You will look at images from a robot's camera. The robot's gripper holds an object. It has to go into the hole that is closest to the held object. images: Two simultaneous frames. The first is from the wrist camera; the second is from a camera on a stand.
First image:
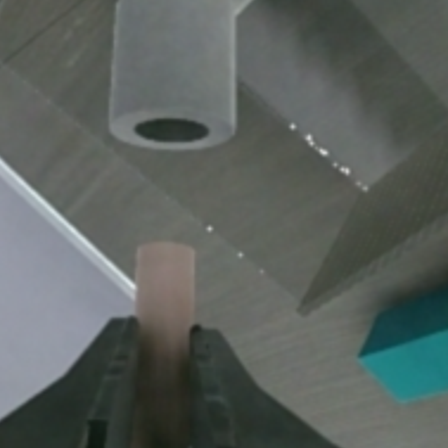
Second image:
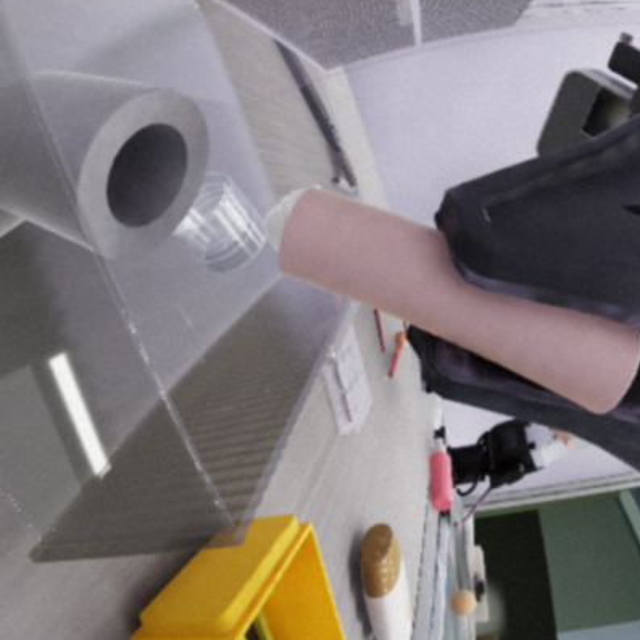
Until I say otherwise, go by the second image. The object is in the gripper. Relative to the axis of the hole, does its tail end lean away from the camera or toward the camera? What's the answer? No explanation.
Away
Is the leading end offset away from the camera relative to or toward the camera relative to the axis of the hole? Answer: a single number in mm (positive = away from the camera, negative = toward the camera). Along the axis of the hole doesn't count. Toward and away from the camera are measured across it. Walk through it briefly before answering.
The second image: leading end at (300, 230), hole at (149, 176)
The first image: leading end at (166, 251), hole at (171, 131)
Let g be the gap along the axis, d the offset away from the second image's camera, and s the offset downward in the second image
s ≈ -0.5 mm
In the second image it looks 20.2 mm out along the axis: 0.75 g + 0.66 d = 20.2
In the first image it looks 25.5 mm out along the axis: 0.95 g - 0.26 d + 0.2 s = 25.5
Solving: g = 26.9 mm, d = 0.0 mm
=> 0.0
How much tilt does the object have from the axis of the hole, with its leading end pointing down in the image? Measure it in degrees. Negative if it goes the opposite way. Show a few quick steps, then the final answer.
Leading end at (300, 230)
30 mm back along its center line: (522, 321)
If it were straight, that would be at (515, 341)
The difference has a component of 22.0 px up in the image
At about 8.18 px/mm, that's 22.0 / 8.18 = 2.7 mm
Its tail end leans asin(2.7 / 30) = 5° that way, so its leading end points down in the image
=> 5
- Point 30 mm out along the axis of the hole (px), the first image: (167, 265)
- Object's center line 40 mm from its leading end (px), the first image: (159, 440)
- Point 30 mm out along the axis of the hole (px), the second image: (317, 243)
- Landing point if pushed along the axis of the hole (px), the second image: (150, 173)
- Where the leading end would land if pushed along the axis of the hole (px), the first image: (169, 130)
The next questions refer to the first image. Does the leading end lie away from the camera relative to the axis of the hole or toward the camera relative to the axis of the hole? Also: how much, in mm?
Toward, 0.3 mm
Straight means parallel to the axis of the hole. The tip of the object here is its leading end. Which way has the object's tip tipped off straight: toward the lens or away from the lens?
Away from the lens, by 8°.
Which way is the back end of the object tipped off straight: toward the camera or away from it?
The back end is tipped toward the camera.
